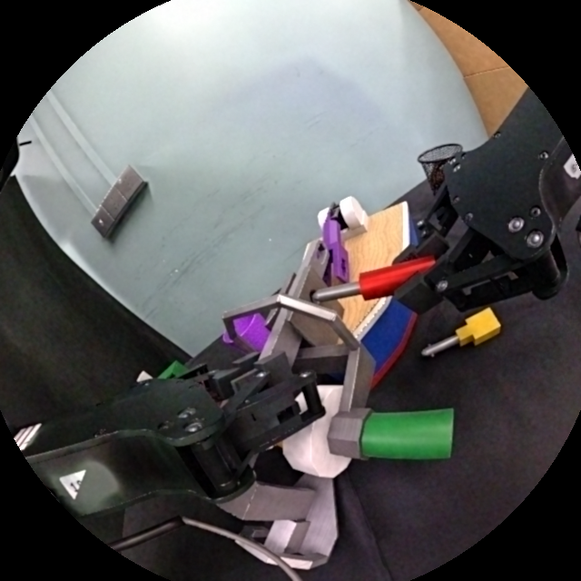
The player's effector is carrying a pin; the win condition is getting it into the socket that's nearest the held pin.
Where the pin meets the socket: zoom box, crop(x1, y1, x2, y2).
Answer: crop(280, 250, 380, 350)
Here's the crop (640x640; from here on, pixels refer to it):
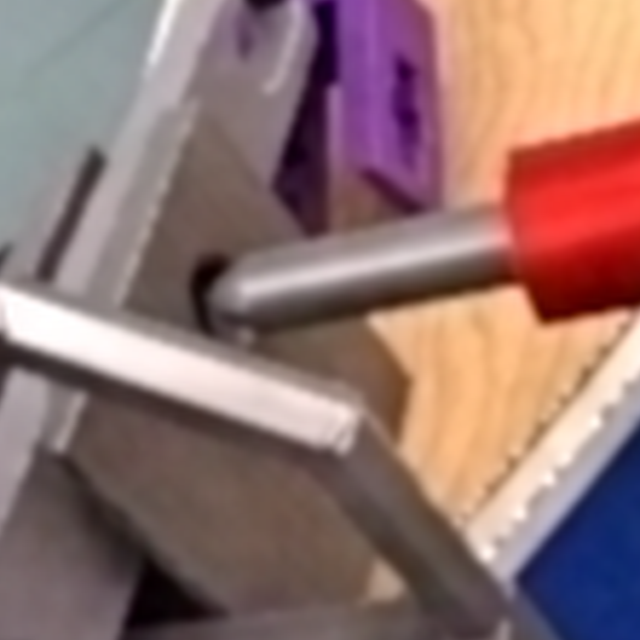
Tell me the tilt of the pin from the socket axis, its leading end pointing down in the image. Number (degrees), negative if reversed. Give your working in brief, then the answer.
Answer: Leading end at (220, 303)
30 mm back along its center line: (499, 245)
If it were straight, that would be at (487, 228)
The difference has a component of 19.7 px down in the image
At about 11.09 px/mm, that's 19.7 / 11.09 = 1.8 mm
Its tail end leans asin(1.8 / 30) = 3° that way, so its leading end points up in the image
So: -3
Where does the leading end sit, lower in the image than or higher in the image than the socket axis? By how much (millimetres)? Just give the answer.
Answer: 0.0 mm
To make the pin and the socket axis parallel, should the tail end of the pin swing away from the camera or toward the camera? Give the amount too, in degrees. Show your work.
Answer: If it were straight, the pin would be seen about 57° from end-on
It's seen about 61° from end-on
Its tail end leans 61 - 57 = 4° away from the camera, so its leading end points toward the camera
So: toward, 4°
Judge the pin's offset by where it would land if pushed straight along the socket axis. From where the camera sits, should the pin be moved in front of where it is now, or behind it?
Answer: behind
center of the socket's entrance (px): (222, 302)
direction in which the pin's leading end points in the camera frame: [-0.79, 0.19, 0.58]
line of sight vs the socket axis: 57°
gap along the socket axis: 4.1 mm
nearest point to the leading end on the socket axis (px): (254, 293)
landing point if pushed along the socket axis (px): (187, 312)
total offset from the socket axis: 6.7 mm
